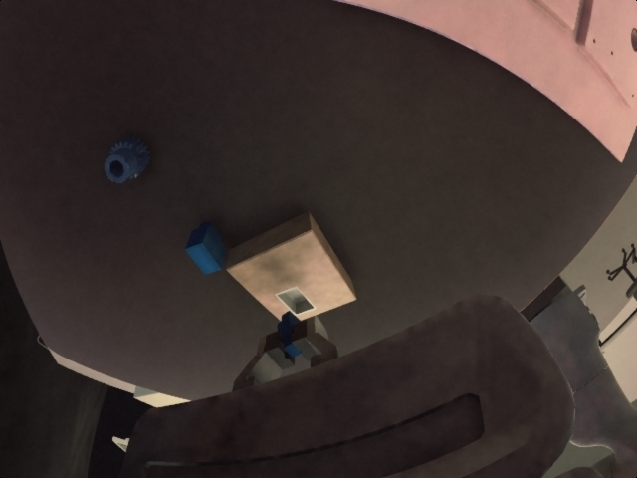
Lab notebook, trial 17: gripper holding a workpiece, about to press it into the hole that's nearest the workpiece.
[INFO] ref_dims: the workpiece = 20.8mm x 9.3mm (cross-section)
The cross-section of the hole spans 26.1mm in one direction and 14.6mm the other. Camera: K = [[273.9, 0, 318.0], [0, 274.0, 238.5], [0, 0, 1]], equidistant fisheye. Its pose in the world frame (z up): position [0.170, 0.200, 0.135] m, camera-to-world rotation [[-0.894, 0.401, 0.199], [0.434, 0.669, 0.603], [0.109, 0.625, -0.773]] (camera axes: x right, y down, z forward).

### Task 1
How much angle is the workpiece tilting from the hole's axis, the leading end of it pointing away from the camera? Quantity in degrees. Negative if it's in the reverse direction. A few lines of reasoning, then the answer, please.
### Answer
If it were straight, the workpiece would be seen about 56° from end-on
It's seen about 39° from end-on
Its back end leans 56 - 39 = 17° nearer to the camera, so its leading end points further from the camera
Answer: 17
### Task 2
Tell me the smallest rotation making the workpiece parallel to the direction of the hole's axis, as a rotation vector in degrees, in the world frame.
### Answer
[-16, 5, 0]
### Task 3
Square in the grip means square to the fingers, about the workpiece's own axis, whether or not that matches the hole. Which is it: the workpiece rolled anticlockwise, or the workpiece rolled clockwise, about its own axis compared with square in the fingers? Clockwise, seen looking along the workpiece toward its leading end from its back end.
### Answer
Anticlockwise
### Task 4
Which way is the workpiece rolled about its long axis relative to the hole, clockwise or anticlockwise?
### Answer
Anticlockwise
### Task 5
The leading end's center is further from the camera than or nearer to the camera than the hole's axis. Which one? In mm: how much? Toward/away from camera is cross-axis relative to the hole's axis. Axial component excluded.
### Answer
2.2 mm nearer
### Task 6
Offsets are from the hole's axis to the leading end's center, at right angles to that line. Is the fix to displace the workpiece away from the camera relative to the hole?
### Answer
Yes
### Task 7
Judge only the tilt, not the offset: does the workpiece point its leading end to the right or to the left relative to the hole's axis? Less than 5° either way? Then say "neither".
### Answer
neither
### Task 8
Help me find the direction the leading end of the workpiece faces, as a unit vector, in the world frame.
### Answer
[0.08, 0.28, -0.96]
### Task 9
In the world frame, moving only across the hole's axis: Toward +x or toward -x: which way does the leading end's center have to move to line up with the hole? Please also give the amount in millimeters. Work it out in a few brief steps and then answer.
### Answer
Move to the right ≈ 1.8 mm, along [-0.89, 0.46, 0.00]
Move further from the camera ≈ 2.2 mm, along [0.46, 0.89, 0.00]
x: 1.8 × -0.89 + 2.2 × 0.46 = -0.6 mm
Answer: 0.6 mm -x
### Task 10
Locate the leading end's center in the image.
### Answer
(294, 321)
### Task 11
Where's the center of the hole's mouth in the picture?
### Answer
(296, 301)
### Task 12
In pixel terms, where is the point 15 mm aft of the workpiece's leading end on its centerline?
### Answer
(294, 336)
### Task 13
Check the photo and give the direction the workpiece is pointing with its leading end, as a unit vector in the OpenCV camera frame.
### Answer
[-0.05, -0.38, 0.93]
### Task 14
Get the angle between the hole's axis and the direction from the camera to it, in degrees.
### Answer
52
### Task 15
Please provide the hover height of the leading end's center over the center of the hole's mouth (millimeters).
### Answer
17.4
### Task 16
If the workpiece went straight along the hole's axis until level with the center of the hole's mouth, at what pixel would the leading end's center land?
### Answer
(293, 300)
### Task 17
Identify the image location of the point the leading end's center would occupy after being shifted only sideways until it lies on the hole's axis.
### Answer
(297, 322)
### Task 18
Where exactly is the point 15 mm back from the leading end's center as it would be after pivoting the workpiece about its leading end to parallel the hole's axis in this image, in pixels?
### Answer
(296, 341)
